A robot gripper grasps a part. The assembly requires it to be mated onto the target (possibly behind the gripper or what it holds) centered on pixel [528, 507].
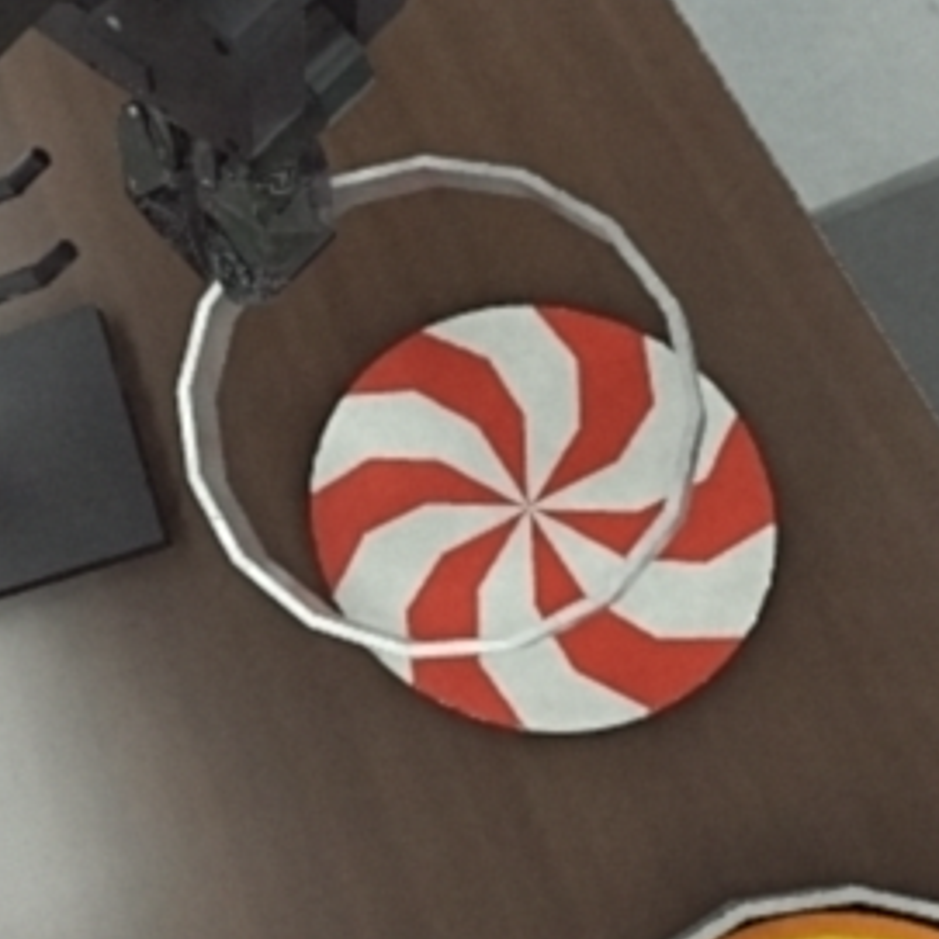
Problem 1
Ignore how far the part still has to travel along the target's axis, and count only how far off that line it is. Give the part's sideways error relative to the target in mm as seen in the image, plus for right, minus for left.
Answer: -22.4 mm
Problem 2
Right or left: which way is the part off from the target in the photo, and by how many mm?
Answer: Left, 22.4 mm
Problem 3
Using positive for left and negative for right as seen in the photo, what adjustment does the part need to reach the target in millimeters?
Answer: -22.4 mm
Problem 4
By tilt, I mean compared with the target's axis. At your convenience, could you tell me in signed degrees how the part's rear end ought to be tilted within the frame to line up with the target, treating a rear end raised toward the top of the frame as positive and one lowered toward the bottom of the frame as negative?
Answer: +7°
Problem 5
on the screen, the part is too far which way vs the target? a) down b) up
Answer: b
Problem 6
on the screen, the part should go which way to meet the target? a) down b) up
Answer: a
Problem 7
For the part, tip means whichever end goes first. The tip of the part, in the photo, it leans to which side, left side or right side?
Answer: right
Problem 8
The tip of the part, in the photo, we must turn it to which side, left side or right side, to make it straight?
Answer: left
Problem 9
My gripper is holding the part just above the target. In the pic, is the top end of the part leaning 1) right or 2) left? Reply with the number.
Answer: 2
